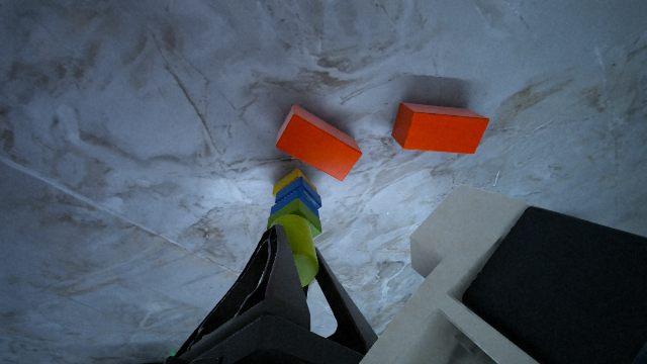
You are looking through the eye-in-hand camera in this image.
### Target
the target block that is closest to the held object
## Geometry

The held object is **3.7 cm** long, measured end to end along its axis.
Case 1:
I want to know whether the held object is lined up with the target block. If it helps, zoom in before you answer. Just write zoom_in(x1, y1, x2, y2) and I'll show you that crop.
zoom_in(230, 190, 340, 300)
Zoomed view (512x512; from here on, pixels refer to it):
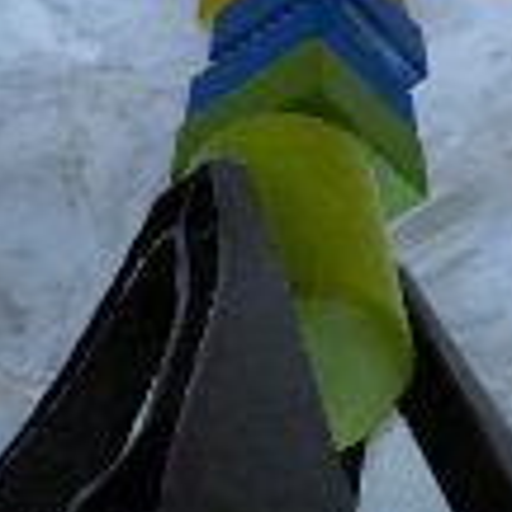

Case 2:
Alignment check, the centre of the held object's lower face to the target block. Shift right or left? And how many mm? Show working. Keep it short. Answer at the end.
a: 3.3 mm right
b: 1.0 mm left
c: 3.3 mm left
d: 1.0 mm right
Leading end at (278, 190), target block at (301, 192)
Gap along the axis ≈ 3.0 mm
Pushed straight on, it lands at (279, 176)
Its miss has a component of 22.3 px left
Scale that way ≈ 6.69 px/mm
Offset = 22.3 / 6.69 = 3.3 mm
=> a

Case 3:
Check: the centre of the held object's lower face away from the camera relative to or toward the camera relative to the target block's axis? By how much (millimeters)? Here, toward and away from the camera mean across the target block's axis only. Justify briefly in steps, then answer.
Leading end at (278, 190), target block at (301, 192)
Gap along the axis ≈ 3.0 mm
Pushed straight on, it lands at (279, 176)
Its miss has a component of 16.1 px toward the camera
Scale that way ≈ 4.98 px/mm
Offset = 16.1 / 4.98 = 3.2 mm
=> Toward, 3.2 mm

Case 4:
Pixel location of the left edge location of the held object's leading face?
(180, 195)

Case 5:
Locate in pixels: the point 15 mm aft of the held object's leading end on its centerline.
(285, 257)

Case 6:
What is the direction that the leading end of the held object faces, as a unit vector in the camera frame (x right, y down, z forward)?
[-0.18, -0.44, 0.88]

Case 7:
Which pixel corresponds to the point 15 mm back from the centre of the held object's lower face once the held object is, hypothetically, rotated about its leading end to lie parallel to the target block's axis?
(275, 264)
